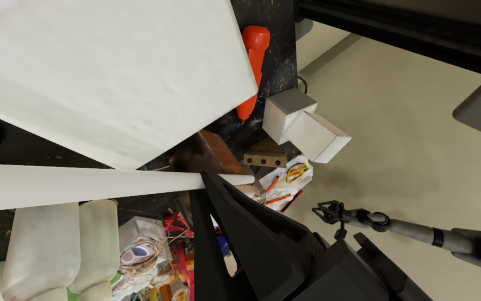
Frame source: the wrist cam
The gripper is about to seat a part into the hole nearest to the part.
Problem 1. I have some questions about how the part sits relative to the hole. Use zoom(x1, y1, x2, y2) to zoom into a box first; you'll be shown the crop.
zoom(220, 110, 320, 210)
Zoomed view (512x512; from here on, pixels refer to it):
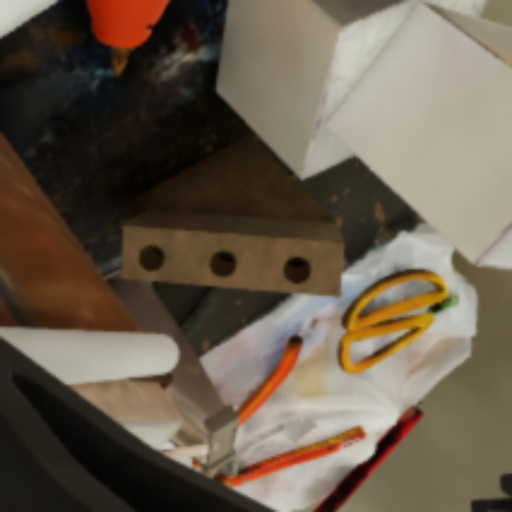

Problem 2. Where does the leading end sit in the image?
(160, 354)

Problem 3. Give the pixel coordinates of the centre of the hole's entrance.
(223, 264)

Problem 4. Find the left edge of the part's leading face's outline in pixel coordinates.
(141, 352)

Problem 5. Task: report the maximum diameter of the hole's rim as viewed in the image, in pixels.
27 px

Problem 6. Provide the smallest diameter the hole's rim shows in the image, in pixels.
26 px

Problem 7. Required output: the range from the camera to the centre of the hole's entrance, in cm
36.7 cm

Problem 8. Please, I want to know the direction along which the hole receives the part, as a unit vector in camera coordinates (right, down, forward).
[0.21, -0.10, 0.97]

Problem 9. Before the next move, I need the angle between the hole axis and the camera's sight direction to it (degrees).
10 deg

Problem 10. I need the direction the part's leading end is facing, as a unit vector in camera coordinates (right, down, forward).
[0.34, 0.15, 0.93]

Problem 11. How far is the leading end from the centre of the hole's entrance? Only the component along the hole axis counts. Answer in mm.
Unclear when looking along the axis: roughly 107 to 145 mm. A look from the side would settle it.

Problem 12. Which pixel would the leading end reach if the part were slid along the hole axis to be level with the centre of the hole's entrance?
(209, 265)

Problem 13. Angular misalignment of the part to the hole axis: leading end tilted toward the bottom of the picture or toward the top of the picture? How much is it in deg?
down, 14 deg

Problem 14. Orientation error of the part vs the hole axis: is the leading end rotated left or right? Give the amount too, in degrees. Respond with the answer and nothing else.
right, 9 deg

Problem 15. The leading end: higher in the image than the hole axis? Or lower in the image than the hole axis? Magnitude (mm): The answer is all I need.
lower, 0.8 mm

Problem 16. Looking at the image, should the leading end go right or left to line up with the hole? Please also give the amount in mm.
right, 5.5 mm

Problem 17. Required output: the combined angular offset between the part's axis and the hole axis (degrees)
16 deg
